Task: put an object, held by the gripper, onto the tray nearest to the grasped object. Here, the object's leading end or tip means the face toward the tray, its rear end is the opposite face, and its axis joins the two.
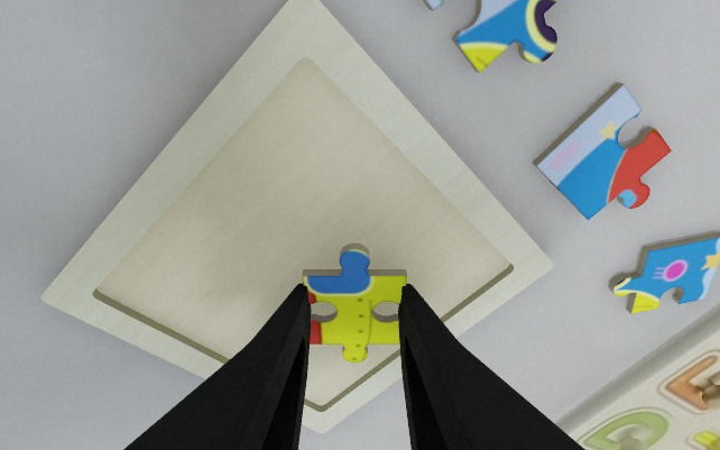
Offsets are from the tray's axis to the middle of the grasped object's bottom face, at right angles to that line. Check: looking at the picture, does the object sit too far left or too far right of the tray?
Too far right

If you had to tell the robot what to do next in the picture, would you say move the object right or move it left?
I'd say move it left.

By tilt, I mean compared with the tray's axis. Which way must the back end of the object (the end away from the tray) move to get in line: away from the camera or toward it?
Toward it

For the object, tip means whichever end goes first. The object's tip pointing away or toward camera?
toward

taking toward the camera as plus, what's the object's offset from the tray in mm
-9 mm

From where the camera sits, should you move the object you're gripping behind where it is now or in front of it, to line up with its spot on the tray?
In front

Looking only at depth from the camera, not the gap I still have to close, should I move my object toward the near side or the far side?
Toward the near side.

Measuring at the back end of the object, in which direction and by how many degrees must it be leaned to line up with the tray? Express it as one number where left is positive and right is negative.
-7°

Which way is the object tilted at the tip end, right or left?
Right

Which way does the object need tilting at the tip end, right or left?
Left
